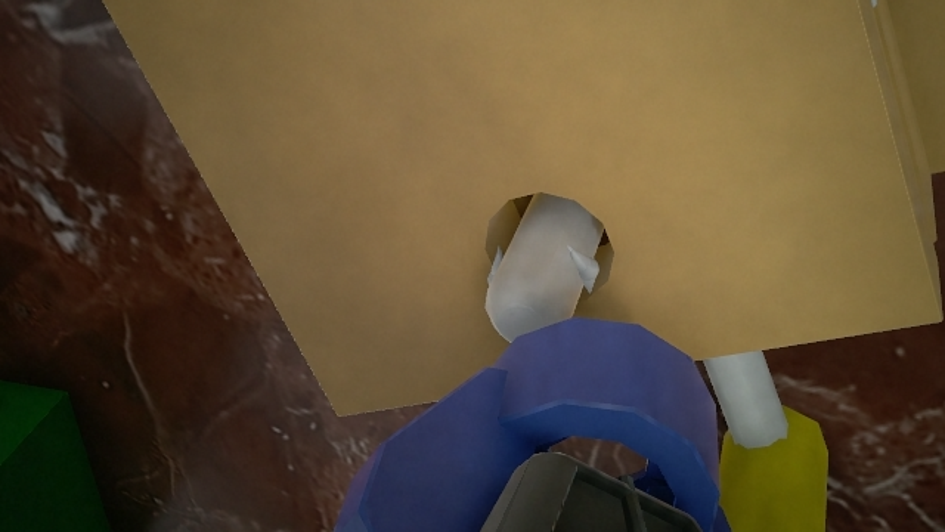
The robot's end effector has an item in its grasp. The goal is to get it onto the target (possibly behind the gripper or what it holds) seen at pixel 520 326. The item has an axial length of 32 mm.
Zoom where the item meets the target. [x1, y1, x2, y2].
[420, 162, 790, 532]
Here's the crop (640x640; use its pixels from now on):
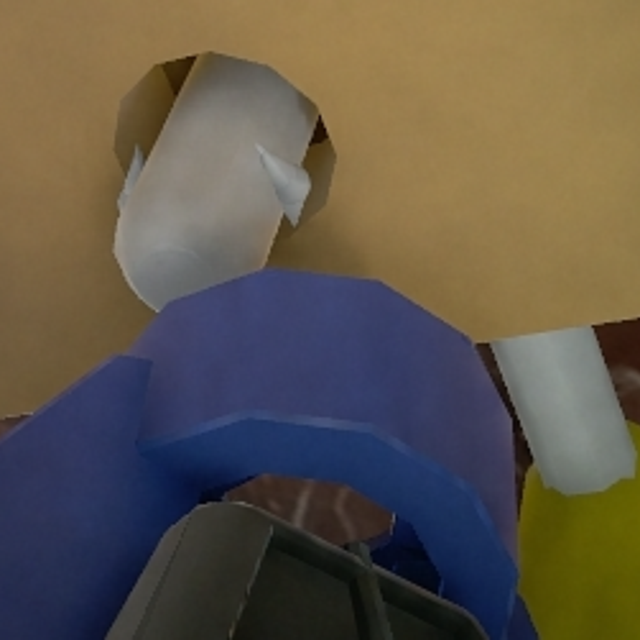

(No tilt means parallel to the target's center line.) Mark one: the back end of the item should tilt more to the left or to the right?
left

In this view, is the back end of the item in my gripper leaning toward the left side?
No

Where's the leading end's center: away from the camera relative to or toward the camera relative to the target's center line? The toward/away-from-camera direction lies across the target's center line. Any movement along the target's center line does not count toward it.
Toward

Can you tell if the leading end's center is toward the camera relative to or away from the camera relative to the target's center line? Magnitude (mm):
Toward, 3 mm

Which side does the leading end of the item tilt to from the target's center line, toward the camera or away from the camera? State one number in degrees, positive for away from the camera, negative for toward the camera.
4

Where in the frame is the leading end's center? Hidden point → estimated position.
[304, 431]

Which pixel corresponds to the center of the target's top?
[175, 283]

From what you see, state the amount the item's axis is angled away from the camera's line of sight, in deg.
39°

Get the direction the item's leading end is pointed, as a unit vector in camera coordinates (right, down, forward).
[0.15, -0.52, 0.84]

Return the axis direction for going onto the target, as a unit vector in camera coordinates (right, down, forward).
[0.28, -0.54, 0.80]

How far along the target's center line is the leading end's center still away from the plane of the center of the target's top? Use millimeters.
11 mm

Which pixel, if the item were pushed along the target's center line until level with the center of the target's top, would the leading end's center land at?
[341, 306]
